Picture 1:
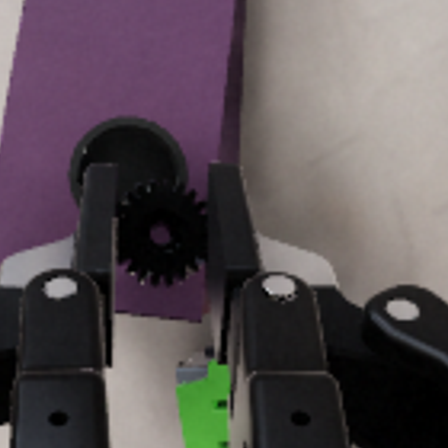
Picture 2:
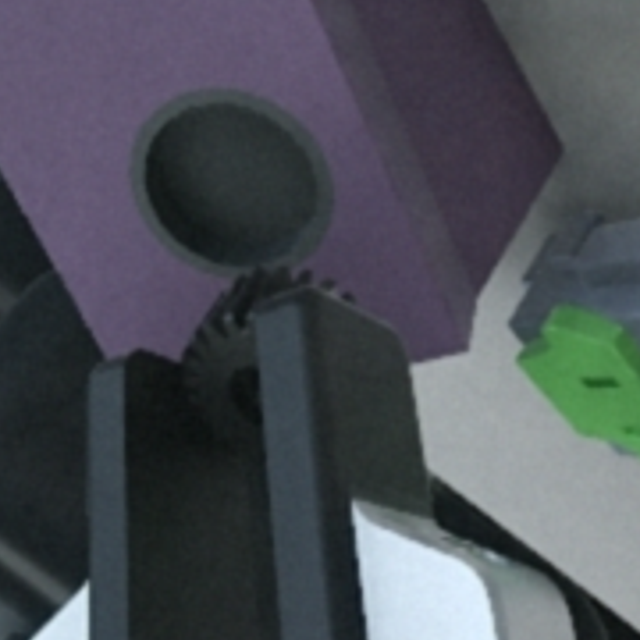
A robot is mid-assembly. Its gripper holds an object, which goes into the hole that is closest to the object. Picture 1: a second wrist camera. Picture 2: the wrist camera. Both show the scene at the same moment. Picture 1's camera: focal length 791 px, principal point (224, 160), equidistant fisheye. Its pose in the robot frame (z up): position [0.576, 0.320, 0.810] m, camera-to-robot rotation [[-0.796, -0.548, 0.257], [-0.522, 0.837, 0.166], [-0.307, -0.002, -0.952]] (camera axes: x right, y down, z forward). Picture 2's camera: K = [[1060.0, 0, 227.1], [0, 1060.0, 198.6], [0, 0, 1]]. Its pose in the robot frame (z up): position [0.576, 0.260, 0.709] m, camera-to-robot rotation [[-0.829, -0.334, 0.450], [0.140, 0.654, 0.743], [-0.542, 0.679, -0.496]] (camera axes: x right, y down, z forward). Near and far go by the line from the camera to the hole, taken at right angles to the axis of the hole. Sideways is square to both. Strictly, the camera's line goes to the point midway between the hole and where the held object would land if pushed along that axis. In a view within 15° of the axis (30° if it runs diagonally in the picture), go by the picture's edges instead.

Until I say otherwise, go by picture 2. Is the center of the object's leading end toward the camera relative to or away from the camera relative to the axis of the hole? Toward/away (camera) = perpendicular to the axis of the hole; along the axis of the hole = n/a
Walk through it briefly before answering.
Leading end at (295, 341), hole at (229, 188)
Gap along the axis ≈ 18.0 mm
Pushed straight in, it lands at (325, 268)
Its miss has a component of 25.5 px away from the camera
Scale that way ≈ 6.22 px/mm
Offset = 25.5 / 6.22 = 4.1 mm
So: away
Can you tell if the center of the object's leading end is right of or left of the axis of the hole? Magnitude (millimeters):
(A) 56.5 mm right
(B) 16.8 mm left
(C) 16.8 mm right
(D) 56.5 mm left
C
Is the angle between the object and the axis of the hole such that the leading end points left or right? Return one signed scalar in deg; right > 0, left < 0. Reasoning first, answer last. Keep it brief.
Leading end at (295, 341)
10 mm back along its center line: (270, 388)
If it were straight, that would be at (275, 389)
The difference has a component of 4.9 px left
At about 8.75 px/mm, that's 4.9 / 8.75 = 0.6 mm
Its rear end leans asin(0.6 / 10) = 3° that way, so its leading end points right
So: 3
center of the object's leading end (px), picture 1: (159, 237)
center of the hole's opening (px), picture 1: (128, 174)
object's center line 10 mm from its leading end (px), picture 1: (161, 232)
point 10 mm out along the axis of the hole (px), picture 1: (130, 168)
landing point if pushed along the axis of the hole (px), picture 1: (153, 242)
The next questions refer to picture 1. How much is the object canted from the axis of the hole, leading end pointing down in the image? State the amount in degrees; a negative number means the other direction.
2
